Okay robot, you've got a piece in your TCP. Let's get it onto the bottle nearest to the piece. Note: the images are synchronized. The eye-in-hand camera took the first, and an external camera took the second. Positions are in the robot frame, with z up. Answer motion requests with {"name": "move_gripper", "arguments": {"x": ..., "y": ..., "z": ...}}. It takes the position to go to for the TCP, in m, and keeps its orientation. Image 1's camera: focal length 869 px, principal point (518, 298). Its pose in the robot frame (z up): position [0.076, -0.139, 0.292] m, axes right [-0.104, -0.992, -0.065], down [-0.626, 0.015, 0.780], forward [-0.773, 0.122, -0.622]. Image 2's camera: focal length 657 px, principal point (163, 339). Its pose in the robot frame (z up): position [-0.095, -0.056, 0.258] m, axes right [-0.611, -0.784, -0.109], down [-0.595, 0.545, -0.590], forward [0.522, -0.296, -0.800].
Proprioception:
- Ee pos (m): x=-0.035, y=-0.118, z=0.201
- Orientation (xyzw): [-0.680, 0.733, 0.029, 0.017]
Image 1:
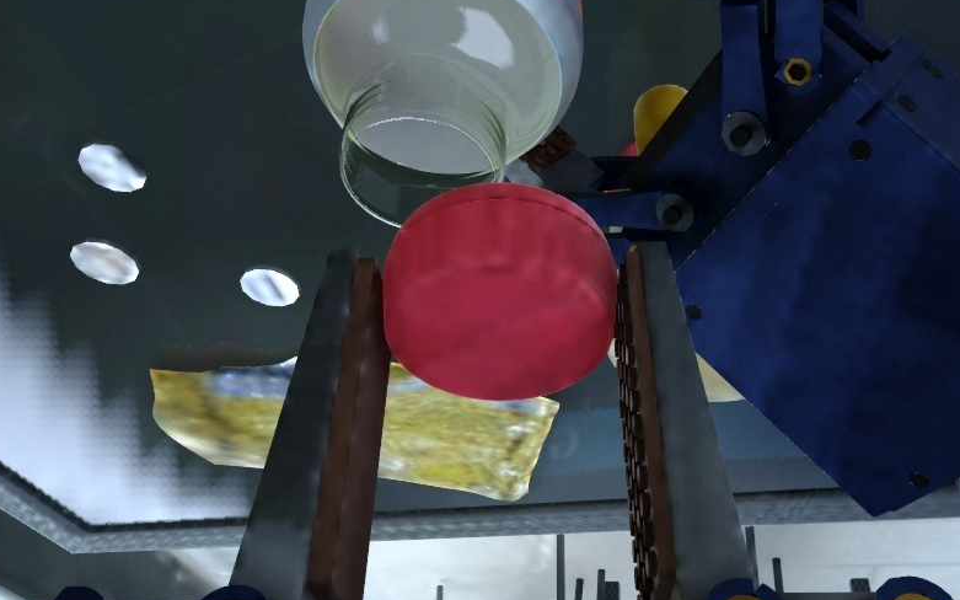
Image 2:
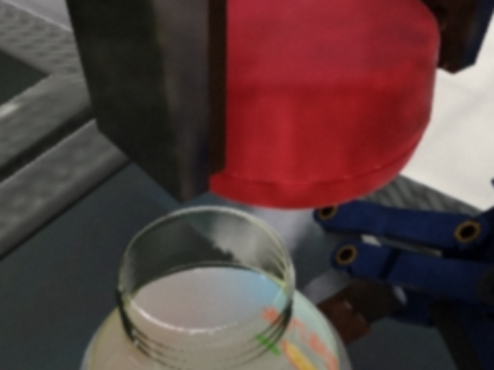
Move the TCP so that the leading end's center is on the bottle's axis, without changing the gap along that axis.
{"name": "move_gripper", "arguments": {"x": -0.033, "y": -0.101, "z": 0.201}}

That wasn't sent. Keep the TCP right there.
{"name": "move_gripper", "arguments": {"x": -0.035, "y": -0.118, "z": 0.201}}
